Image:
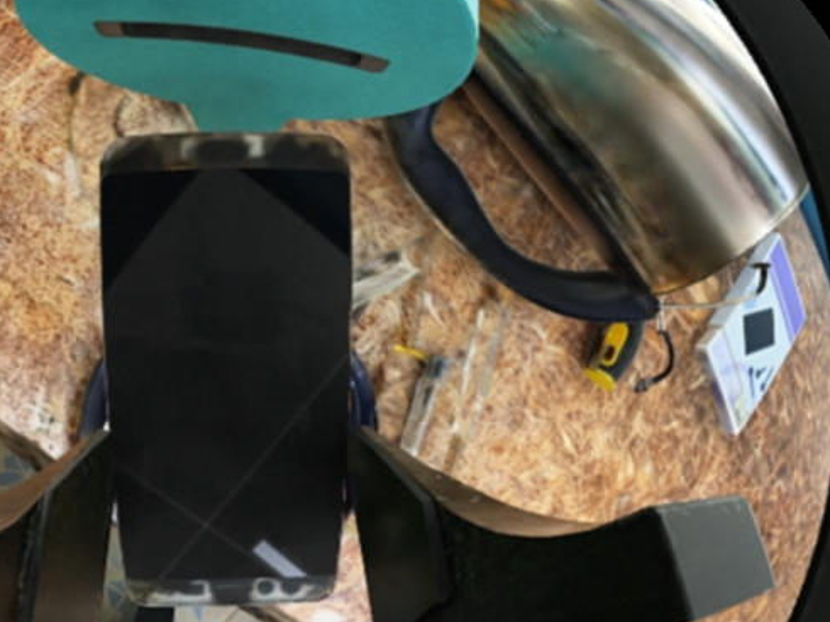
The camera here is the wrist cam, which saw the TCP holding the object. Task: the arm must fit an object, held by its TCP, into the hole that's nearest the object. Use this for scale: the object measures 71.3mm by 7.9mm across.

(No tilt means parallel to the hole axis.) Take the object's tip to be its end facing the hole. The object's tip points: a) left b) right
a

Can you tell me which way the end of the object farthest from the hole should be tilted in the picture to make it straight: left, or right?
Left

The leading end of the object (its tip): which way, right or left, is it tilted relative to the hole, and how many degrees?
Left, 9°
